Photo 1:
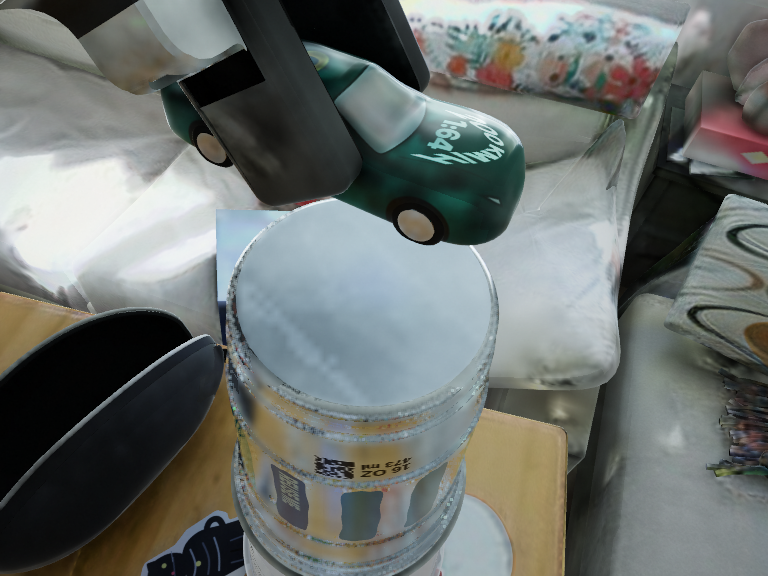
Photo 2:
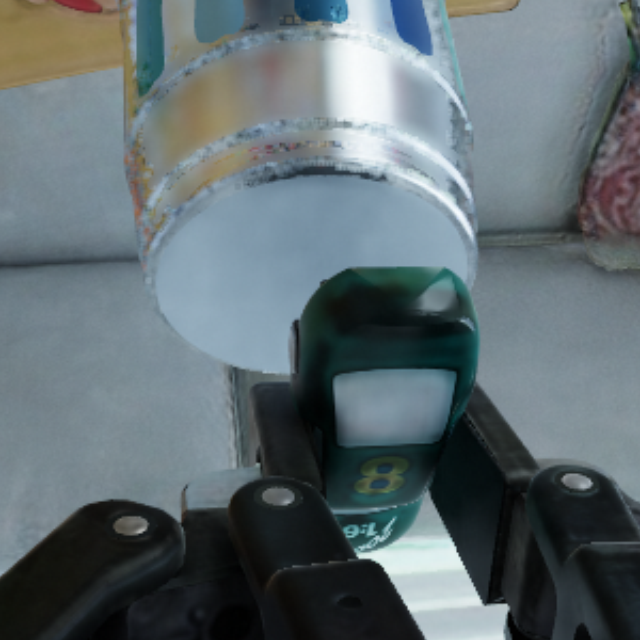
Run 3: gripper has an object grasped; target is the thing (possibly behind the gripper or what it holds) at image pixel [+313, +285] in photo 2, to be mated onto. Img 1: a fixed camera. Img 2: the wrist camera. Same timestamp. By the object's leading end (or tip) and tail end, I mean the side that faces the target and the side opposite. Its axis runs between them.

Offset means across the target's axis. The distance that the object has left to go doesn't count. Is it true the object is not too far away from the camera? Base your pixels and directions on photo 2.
Yes
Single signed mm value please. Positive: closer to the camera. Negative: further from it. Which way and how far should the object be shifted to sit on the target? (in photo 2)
-8
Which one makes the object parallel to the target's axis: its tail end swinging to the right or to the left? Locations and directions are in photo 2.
Left
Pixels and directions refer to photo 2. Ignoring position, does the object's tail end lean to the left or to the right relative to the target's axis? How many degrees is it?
2° right
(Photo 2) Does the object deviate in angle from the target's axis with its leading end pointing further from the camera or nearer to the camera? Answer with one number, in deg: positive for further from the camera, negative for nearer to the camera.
1
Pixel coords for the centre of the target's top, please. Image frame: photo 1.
(365, 287)
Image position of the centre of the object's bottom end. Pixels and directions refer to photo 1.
(340, 161)
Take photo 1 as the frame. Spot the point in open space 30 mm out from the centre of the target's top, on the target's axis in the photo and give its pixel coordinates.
(371, 197)
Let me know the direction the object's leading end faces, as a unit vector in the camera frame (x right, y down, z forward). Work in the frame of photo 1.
[-0.06, 0.62, 0.78]
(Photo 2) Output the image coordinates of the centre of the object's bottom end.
(357, 400)
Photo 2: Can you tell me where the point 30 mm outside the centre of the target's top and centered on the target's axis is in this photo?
(327, 417)
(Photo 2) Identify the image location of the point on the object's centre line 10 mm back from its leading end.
(365, 451)
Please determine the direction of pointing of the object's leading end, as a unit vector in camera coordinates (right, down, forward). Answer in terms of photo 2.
[-0.04, -0.80, 0.59]
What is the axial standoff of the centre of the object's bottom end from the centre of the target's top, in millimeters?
32
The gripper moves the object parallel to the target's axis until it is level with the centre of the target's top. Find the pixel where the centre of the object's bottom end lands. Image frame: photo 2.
(339, 254)
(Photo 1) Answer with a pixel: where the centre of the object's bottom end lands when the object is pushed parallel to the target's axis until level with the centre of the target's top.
(338, 262)
